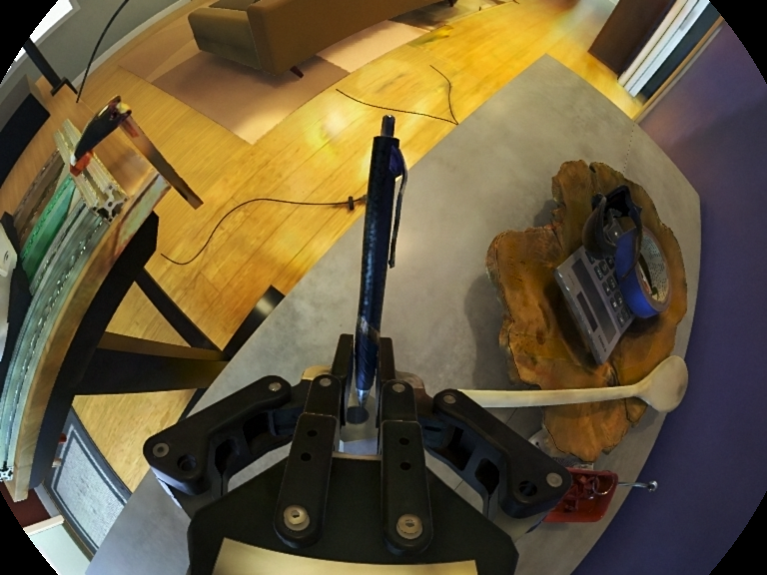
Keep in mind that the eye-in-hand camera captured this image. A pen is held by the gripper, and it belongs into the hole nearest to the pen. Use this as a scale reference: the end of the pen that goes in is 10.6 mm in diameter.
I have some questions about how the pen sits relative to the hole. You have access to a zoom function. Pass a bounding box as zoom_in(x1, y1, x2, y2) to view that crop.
zoom_in(310, 350, 410, 450)
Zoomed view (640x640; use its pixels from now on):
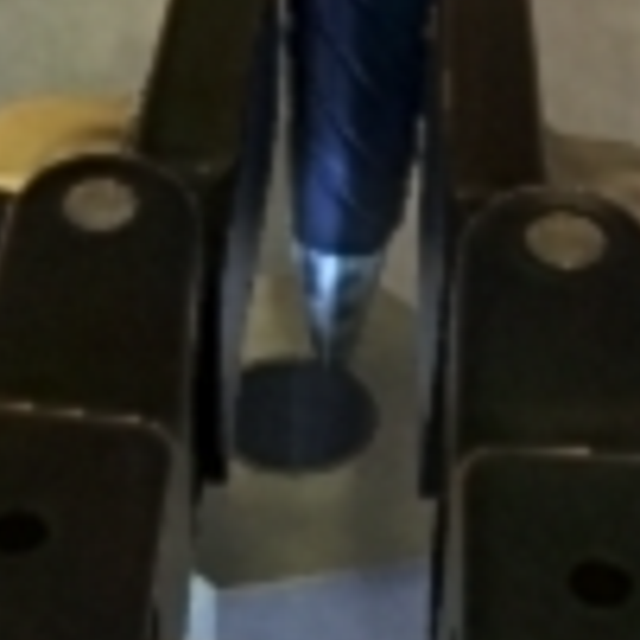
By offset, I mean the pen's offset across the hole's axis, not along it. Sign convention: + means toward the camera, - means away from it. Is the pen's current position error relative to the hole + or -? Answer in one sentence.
The error is -.
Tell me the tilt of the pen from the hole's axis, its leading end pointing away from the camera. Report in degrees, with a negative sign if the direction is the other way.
0
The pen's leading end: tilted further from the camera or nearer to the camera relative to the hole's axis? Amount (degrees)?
0°
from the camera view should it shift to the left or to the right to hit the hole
to the left
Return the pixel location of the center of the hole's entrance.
(290, 413)
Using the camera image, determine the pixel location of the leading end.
(333, 360)
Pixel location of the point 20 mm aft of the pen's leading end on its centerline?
(347, 178)
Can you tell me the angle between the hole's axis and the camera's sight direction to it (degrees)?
46
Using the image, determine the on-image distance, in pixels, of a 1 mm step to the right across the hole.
11.8
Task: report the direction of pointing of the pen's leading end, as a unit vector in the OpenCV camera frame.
[-0.10, 0.94, 0.32]
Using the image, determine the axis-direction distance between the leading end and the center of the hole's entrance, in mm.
1.6
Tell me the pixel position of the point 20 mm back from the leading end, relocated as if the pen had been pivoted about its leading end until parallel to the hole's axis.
(344, 178)
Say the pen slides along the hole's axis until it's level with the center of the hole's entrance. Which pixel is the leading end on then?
(332, 373)
